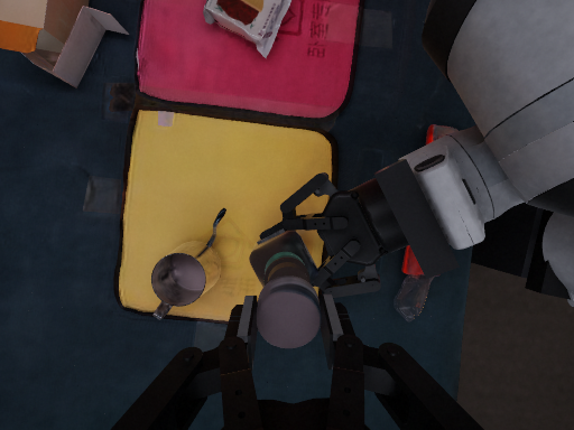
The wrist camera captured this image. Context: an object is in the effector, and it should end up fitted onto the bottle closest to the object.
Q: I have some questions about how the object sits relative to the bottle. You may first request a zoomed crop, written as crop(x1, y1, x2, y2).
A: crop(230, 240, 350, 360)
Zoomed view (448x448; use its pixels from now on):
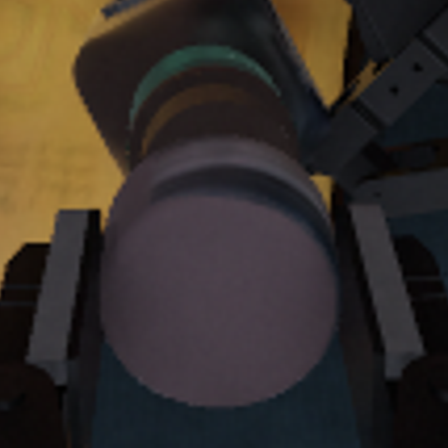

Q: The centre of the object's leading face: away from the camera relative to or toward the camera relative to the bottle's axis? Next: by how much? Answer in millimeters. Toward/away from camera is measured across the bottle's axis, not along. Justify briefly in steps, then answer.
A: Leading end at (218,238), bottle at (219,179)
Gap along the axis ≈ 29.9 mm
Pushed straight on, it lands at (212,190)
Its miss has a component of 9.0 px away from the camera
Scale that way ≈ 4.97 px/mm
Offset = 9.0 / 4.97 = 1.8 mm
So: away, 1.8 mm

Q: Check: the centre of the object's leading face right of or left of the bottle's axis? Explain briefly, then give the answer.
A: Leading end at (218,238), bottle at (219,179)
Gap along the axis ≈ 29.9 mm
Pushed straight on, it lands at (212,190)
Its miss has a component of 8.8 px left
Scale that way ≈ 5.02 px/mm
Offset = 8.8 / 5.02 = 1.8 mm
So: left

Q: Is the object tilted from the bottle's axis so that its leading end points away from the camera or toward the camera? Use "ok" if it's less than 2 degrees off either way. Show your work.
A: Leading end at (218,238)
20 mm back along its center line: (220,304)
If it were straight, that would be at (223,279)
The difference has a component of 24.5 px away from the camera
At about 6.35 px/mm, that's 24.5 / 6.35 = 3.9 mm
Its rear end leans asin(3.9 / 20) = 11° that way, so its leading end points toward the camera
So: toward
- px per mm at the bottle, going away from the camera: 5.0
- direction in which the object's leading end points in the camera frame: [-0.02, -0.23, 0.97]
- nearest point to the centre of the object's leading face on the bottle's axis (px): (226,226)
